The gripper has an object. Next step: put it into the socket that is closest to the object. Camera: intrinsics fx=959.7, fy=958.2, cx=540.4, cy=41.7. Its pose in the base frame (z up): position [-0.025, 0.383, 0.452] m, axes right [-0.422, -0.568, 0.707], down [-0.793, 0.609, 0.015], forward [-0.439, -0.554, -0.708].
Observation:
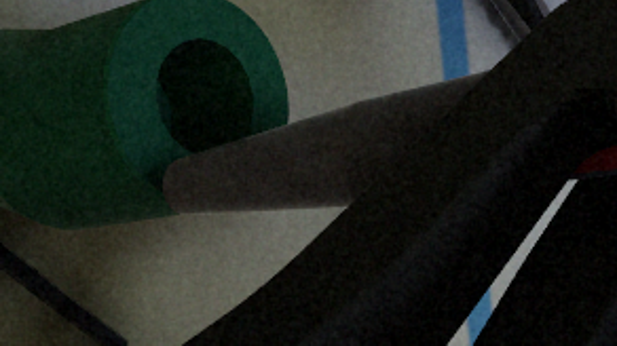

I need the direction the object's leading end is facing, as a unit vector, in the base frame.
[0.02, 0.37, -0.93]
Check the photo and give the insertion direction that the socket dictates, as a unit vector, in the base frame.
[-0.01, 0.32, -0.95]
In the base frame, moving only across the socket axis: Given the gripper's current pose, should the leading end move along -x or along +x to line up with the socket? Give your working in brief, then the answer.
Move toward the bottom of the picture ≈ -9.3 mm, along [-0.85, 0.50, 0.18]
Move to the far side ≈ 10.5 mm, along [-0.53, -0.81, -0.27]
x: -9.3 × -0.85 + 10.5 × -0.53 = 2.3 mm
So: +x
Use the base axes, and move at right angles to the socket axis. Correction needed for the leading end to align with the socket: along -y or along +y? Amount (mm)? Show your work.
Move toward the bottom of the picture ≈ -9.3 mm, along [-0.85, 0.50, 0.18]
Move to the far side ≈ 10.5 mm, along [-0.53, -0.81, -0.27]
y: -9.3 × 0.5 + 10.5 × -0.81 = -13.2 mm
So: 13.2 mm -y
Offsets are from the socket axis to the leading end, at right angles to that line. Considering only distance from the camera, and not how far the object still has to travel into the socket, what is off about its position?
It is too close to the camera
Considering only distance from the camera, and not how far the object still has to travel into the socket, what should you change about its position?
Move it farther from the camera
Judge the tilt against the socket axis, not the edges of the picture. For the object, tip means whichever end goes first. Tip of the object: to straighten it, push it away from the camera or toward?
Away
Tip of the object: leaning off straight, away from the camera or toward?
Toward
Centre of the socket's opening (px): (207, 97)
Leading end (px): (183, 186)
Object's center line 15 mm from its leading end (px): (291, 167)
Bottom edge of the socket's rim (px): (218, 155)
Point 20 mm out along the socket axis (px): (332, 67)
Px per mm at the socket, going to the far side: 6.8
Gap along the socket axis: 6.0 mm
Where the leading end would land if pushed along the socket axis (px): (146, 193)
